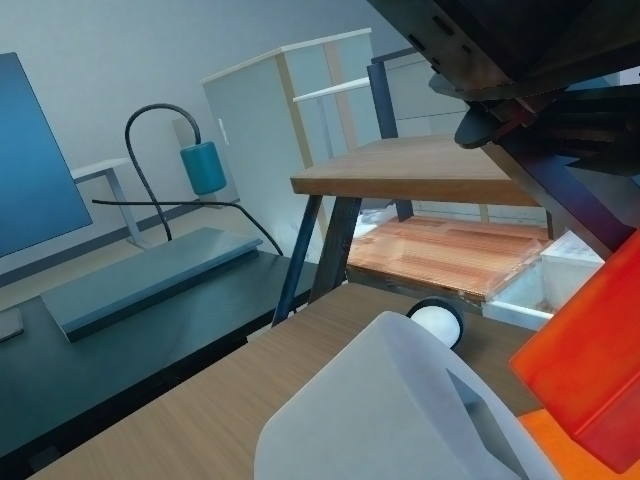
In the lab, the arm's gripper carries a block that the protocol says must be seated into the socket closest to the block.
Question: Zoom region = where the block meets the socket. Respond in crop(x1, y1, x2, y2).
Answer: crop(340, 180, 640, 480)
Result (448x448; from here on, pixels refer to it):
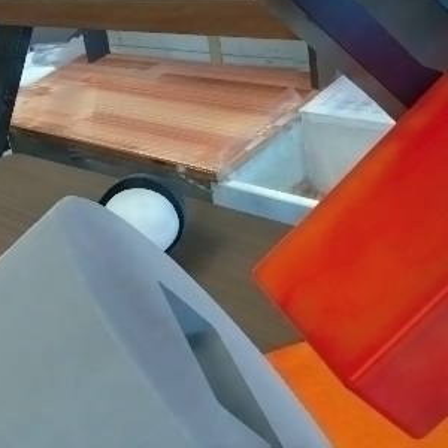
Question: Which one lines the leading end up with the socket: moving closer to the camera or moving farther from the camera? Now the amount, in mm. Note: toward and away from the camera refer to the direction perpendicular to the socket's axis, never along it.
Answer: farther, 20.2 mm
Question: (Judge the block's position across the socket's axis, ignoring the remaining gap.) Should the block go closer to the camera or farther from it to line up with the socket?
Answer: Farther
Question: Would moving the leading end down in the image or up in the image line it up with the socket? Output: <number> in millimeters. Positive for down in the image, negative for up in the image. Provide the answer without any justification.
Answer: -8.3
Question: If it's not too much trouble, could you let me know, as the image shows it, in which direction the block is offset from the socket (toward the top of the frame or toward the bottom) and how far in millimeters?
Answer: Toward the bottom of the frame, 8.3 mm
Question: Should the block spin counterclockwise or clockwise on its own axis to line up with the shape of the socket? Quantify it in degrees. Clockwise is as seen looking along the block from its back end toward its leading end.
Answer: counterclockwise, 3.5 degrees
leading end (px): (322, 348)
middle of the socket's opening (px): (216, 359)
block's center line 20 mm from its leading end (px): (421, 253)
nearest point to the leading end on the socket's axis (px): (292, 297)
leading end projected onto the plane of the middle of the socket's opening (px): (229, 421)
